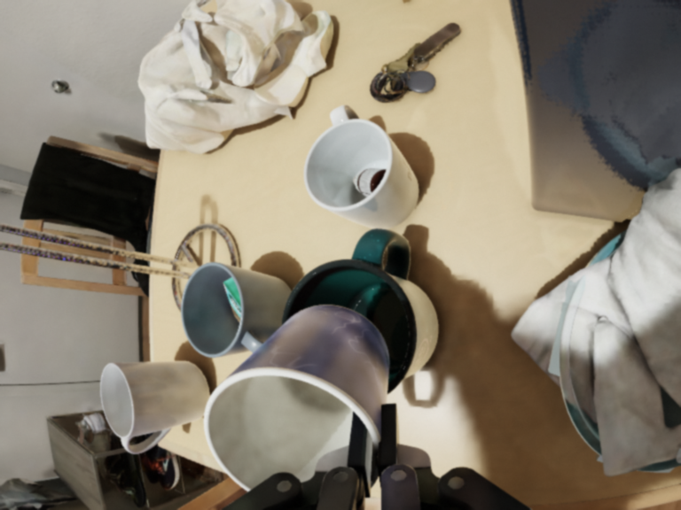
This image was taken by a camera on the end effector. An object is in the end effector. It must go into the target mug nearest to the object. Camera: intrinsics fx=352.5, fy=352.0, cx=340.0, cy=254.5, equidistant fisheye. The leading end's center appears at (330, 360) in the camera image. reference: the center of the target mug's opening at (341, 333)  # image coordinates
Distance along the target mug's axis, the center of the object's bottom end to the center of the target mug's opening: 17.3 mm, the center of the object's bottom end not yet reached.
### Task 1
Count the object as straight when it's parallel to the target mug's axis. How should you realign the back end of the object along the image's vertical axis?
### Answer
Tilt it up
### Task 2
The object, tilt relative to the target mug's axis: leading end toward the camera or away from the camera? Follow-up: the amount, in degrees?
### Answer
Away, 14 deg
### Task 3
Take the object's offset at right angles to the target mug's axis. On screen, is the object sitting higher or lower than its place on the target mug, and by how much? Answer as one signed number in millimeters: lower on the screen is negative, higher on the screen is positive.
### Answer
-16.3 mm
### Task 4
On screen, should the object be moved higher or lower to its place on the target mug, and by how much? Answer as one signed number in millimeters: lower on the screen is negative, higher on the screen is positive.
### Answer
+16.3 mm
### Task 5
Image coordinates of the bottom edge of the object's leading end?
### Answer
(345, 408)
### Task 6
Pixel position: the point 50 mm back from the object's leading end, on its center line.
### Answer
(311, 400)
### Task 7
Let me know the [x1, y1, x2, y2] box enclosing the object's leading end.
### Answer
[275, 304, 389, 408]
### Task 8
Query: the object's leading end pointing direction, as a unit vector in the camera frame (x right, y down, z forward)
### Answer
[0.17, -0.14, 0.98]
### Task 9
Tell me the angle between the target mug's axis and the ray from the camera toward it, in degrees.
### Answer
28 deg
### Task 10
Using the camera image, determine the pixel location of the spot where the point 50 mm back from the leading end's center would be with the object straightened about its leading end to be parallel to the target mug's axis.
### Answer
(283, 370)
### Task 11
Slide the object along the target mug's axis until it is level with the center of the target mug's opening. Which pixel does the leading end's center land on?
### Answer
(343, 357)
